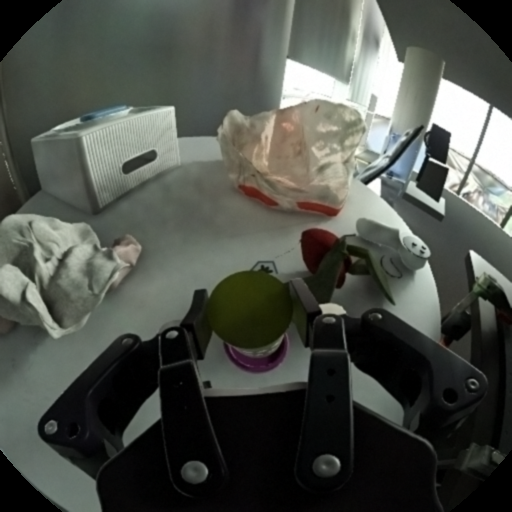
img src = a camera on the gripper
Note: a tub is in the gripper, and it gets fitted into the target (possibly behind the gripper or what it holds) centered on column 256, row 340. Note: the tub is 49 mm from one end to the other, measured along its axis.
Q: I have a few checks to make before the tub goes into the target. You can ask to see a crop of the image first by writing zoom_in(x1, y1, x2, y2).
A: zoom_in(160, 280, 290, 410)
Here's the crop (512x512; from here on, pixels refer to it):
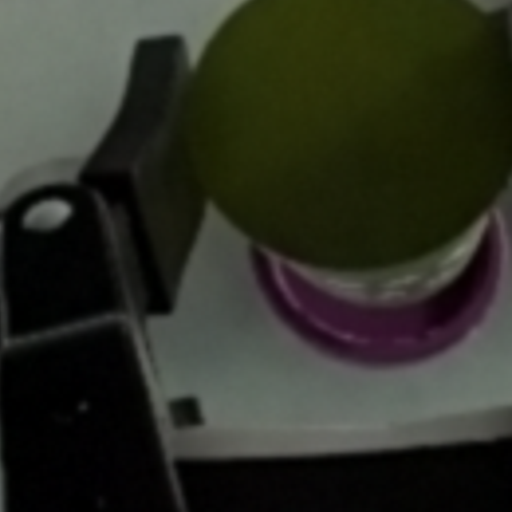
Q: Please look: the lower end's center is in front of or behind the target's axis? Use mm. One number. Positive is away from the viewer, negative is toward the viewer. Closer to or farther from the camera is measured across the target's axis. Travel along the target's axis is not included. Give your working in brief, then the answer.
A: Lower end at [382, 212], target at [379, 238]
Gap along the axis ≈ 6.9 mm
Pushed straight in, it lands at [378, 228]
Its miss has a component of 9.5 px away from the viewer
Scale that way ≈ 4.62 px/mm
Offset = 9.5 / 4.62 = 2.1 mm
Final answer: +2.1
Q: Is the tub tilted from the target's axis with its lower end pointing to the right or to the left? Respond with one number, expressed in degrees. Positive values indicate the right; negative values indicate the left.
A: +6
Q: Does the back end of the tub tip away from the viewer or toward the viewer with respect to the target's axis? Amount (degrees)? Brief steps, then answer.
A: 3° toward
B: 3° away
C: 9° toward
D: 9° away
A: If it were straight, the tub would be seen about 27° from end-on
It's seen about 18° from end-on
Its back end leans 27 - 18 = 9° toward the viewer, so its lower end points away from the viewer
Final answer: C
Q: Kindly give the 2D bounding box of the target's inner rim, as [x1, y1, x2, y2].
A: [268, 144, 486, 341]
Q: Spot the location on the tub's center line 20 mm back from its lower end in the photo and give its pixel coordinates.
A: [377, 176]
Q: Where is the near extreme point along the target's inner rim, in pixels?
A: [352, 338]
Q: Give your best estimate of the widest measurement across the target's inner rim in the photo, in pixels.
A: 221
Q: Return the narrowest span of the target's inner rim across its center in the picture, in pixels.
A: 195
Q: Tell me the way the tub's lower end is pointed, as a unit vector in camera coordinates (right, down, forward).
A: [0.04, 0.62, 0.79]
